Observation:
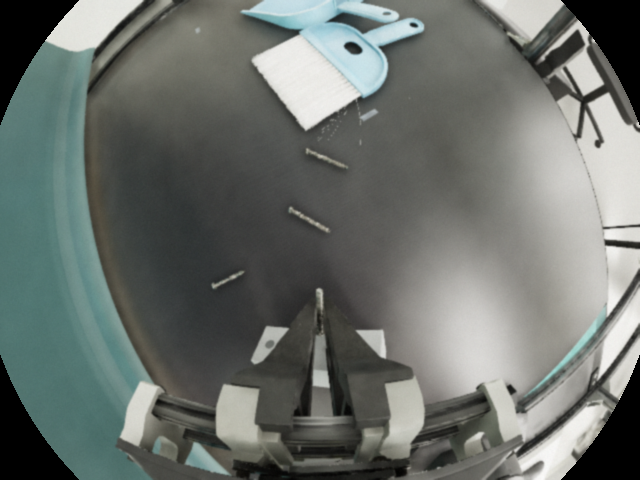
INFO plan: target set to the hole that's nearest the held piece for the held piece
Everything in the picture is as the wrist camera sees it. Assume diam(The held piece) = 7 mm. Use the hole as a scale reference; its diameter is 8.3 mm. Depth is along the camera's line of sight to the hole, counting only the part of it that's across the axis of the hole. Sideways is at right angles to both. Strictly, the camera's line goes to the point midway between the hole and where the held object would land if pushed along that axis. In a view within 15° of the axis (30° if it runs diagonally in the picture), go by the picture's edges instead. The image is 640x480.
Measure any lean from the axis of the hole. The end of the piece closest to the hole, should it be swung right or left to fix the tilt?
It should be swung right.
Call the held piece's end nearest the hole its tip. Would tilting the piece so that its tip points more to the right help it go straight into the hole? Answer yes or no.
yes
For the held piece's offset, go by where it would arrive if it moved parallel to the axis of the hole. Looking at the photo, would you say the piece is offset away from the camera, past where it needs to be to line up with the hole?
Yes
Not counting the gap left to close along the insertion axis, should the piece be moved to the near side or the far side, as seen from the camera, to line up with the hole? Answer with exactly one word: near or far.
near
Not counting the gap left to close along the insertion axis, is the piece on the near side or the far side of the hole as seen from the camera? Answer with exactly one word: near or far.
far
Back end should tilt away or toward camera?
away
